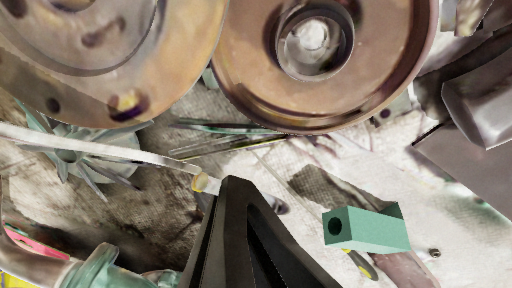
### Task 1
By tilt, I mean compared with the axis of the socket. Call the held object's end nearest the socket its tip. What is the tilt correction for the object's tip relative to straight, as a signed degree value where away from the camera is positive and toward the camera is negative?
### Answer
-5.5°
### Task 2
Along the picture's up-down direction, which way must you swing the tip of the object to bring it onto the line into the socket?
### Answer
Upward
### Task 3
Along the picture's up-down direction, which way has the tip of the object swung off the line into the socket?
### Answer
Downward
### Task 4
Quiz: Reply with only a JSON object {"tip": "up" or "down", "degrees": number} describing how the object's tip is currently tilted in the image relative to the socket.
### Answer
{"tip": "down", "degrees": 3.3}
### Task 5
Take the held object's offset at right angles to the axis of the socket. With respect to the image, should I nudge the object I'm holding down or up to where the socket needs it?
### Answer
down
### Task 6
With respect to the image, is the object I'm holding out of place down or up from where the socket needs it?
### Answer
up
